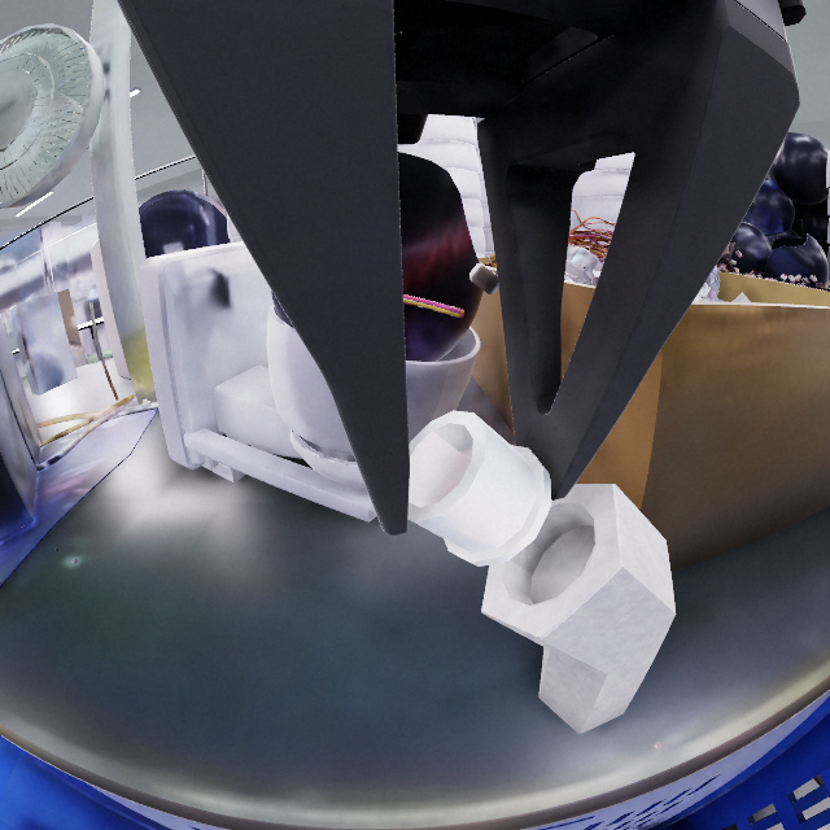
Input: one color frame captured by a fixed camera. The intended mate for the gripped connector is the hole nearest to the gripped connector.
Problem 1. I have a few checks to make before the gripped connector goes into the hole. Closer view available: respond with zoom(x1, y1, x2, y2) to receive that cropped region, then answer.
zoom(390, 380, 660, 650)
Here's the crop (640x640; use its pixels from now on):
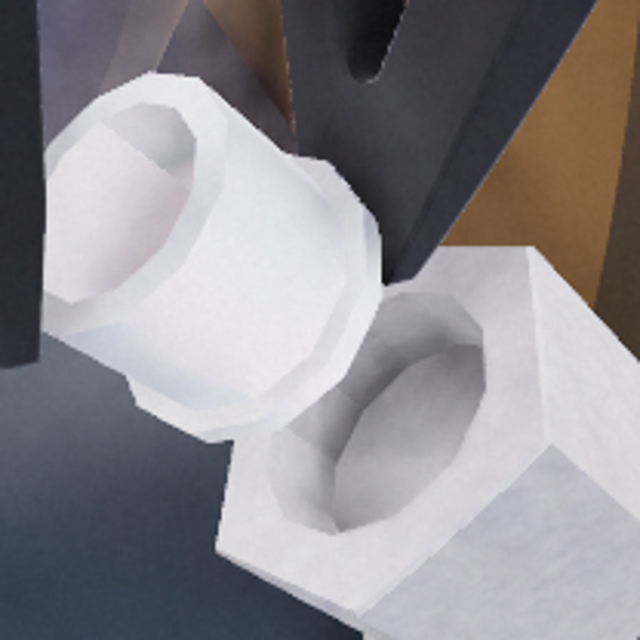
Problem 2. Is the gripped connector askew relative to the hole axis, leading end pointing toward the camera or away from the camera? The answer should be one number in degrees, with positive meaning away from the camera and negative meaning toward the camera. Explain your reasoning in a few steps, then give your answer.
If it were straight, the gripped connector would be seen about 58° from end-on
It's seen about 44° from end-on
Its back end leans 58 - 44 = 14° toward the camera, so its leading end points away from the camera
Answer: 14
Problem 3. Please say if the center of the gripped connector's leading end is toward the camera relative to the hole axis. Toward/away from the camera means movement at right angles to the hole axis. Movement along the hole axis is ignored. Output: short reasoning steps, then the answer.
Leading end at [251, 298], hole at [370, 407]
Gap along the axis ≈ 18.3 mm
Pushed straight in, it lands at [387, 405]
Its miss has a component of 12.0 px toward the camera
Scale that way ≈ 7.22 px/mm
Offset = 12.0 / 7.22 = 1.7 mm
Answer: Yes
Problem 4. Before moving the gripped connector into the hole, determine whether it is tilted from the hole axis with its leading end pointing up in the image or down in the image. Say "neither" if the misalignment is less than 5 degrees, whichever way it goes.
neither
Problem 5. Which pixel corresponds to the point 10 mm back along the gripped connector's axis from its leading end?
[173, 244]
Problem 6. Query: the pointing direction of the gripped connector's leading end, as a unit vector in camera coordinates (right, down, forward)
[0.69, 0.53, 0.50]
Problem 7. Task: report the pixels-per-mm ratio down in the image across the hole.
11.3
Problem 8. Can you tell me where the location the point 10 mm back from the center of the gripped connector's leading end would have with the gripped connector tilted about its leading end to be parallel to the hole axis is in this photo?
[162, 227]
